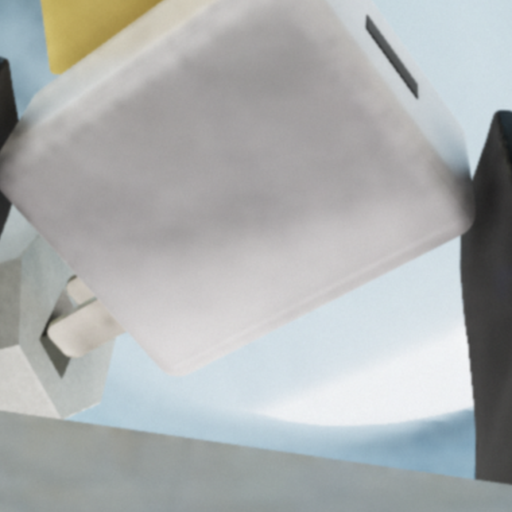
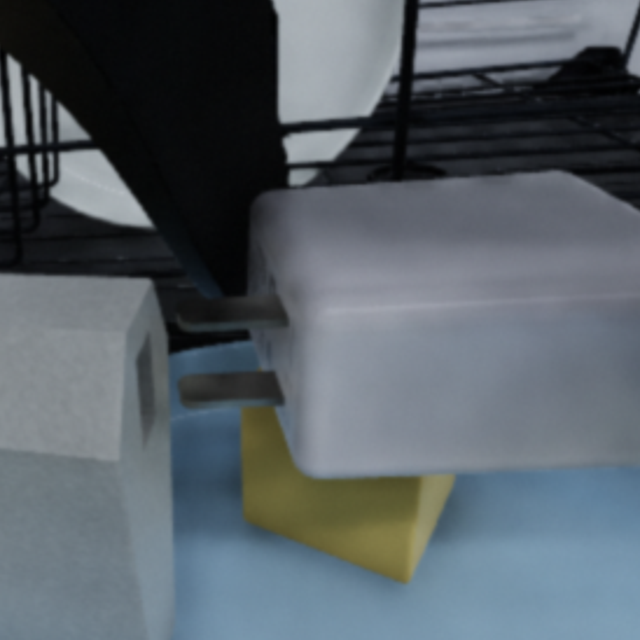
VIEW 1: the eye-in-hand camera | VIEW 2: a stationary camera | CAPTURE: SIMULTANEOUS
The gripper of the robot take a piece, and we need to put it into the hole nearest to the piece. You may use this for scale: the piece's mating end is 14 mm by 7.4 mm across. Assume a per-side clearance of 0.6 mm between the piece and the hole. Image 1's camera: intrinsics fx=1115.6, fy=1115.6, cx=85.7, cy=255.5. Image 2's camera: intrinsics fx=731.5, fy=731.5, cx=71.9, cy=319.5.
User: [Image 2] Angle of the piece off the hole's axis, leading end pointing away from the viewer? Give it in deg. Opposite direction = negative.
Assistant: -13
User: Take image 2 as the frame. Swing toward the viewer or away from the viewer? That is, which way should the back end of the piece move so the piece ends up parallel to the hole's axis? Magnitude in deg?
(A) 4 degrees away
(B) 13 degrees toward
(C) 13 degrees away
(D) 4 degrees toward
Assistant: B
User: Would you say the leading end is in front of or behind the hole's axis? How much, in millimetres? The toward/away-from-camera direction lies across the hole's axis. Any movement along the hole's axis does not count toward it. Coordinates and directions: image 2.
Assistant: 2 mm behind
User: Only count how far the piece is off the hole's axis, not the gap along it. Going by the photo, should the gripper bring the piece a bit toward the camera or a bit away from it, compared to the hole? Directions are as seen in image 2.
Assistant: A bit toward the camera, 2 mm.
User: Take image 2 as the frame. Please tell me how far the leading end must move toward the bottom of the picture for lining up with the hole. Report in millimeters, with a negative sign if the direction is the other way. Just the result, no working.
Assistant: 5
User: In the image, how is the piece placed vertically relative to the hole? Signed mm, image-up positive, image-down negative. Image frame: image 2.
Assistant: +5 mm
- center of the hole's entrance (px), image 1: (62, 332)
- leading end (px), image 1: (66, 321)
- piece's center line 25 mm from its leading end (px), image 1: (186, 251)
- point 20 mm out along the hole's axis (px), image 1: (168, 306)
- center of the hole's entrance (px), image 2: (146, 390)
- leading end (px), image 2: (178, 355)
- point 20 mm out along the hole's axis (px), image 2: (293, 401)
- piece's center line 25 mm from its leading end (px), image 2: (358, 346)
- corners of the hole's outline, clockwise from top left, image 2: (149, 329), (155, 417), (143, 452), (135, 360)
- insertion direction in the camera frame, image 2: [-0.95, -0.05, 0.32]
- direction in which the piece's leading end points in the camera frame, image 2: [-1.00, 0.05, 0.08]
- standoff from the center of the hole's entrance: 4 mm
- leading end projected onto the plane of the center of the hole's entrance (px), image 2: (151, 353)
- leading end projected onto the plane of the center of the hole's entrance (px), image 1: (46, 326)
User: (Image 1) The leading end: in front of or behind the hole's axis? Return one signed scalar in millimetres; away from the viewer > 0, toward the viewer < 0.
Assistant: -5
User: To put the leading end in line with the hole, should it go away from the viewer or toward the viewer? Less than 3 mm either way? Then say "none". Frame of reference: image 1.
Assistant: away
